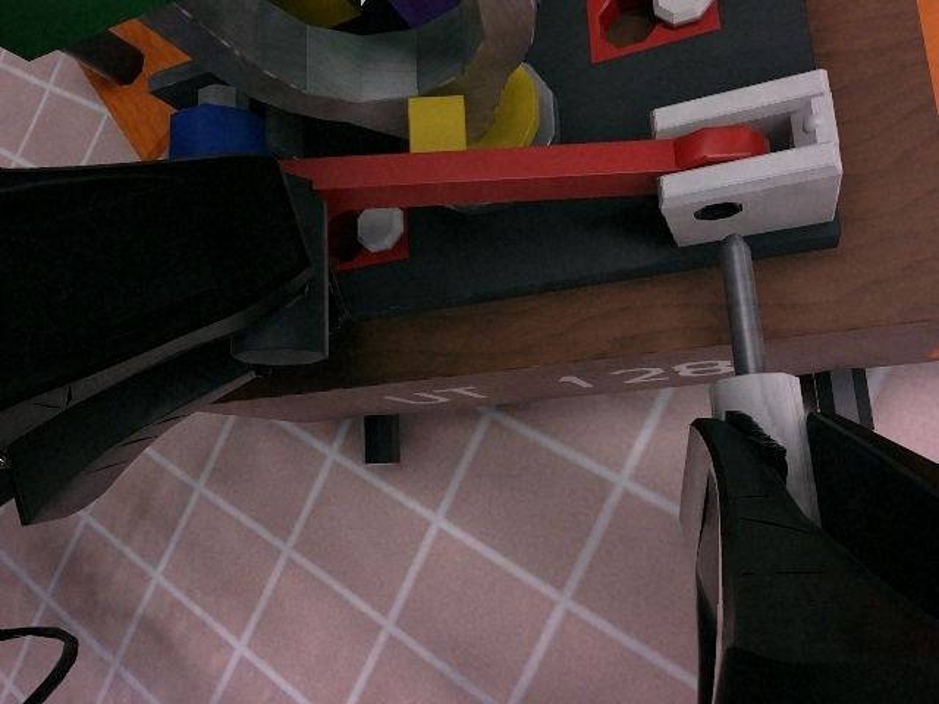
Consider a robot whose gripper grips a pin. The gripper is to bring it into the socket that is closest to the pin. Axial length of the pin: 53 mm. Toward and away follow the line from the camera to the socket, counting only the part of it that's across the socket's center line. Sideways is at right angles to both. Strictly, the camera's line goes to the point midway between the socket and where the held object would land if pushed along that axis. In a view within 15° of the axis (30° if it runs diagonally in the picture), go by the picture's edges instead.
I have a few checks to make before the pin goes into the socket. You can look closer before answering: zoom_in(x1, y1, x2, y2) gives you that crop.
zoom_in(600, 140, 840, 380)
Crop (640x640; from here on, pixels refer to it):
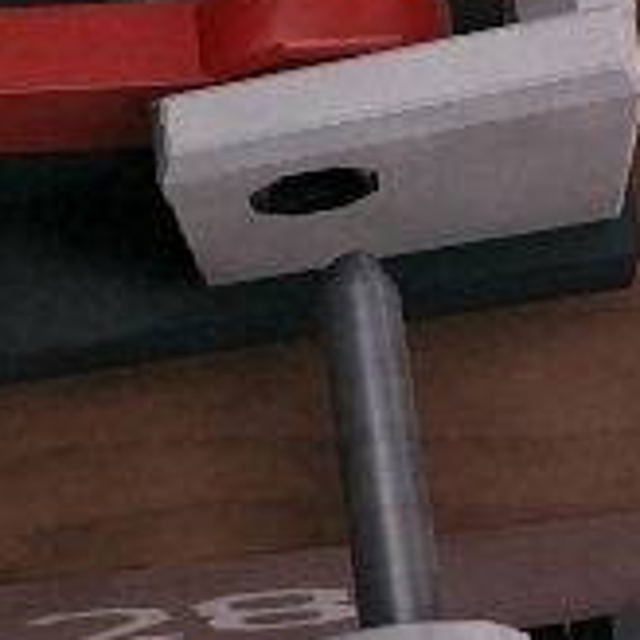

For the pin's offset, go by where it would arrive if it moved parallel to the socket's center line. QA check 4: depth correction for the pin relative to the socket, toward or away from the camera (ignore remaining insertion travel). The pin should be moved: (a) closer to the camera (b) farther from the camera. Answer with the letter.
a

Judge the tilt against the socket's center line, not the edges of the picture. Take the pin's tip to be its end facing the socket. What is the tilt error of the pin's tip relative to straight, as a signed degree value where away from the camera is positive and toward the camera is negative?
+4°

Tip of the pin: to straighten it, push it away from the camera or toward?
Toward

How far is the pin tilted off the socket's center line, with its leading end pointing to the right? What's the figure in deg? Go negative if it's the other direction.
-1
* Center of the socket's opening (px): (313, 191)
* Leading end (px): (352, 257)
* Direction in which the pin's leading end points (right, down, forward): [-0.03, -0.97, 0.26]
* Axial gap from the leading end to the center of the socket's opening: 4.0 mm
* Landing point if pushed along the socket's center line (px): (345, 200)
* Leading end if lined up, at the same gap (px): (320, 249)
